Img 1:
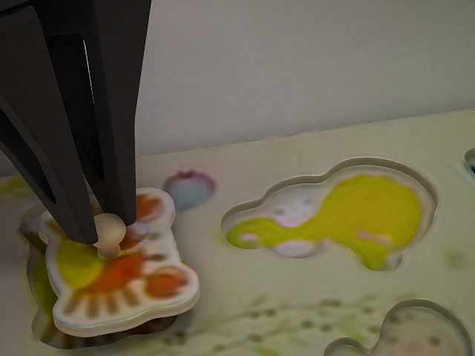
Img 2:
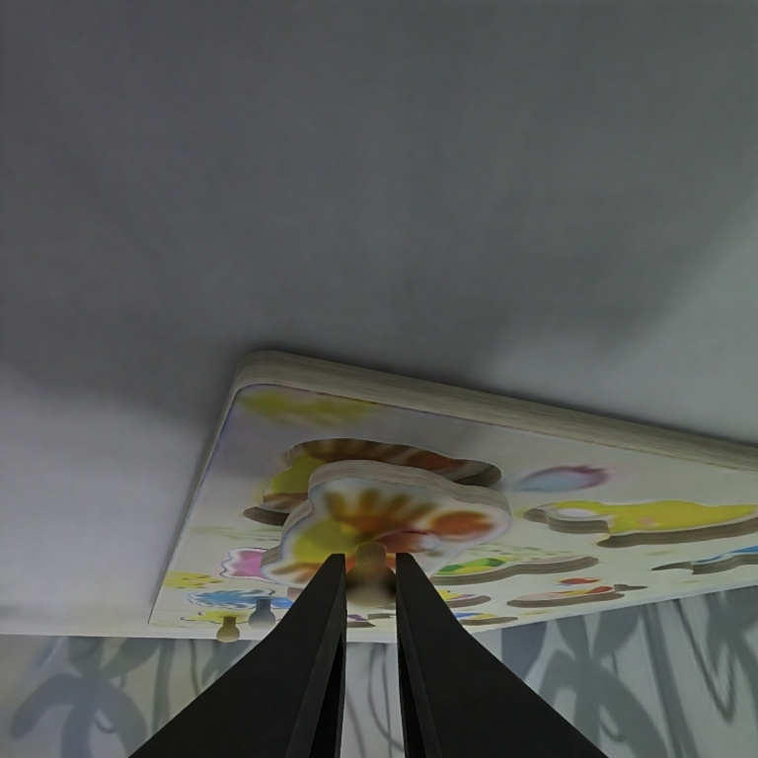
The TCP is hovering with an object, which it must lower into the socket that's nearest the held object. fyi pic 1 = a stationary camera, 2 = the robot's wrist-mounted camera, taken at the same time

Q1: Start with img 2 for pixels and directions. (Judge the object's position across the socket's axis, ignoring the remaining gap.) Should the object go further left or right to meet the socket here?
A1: left

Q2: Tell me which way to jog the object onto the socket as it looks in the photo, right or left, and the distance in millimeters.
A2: Left, 3.2 millimeters

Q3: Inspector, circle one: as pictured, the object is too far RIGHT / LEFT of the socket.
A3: Right

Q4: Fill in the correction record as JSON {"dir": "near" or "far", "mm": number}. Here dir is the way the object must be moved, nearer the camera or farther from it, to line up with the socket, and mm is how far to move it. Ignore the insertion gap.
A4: {"dir": "near", "mm": 6.5}

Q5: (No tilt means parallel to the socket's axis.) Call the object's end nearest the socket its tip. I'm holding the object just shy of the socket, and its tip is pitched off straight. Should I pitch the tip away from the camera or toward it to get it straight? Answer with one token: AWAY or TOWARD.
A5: TOWARD

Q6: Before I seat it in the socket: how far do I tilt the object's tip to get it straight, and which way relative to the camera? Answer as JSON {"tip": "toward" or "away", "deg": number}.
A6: {"tip": "toward", "deg": 11}
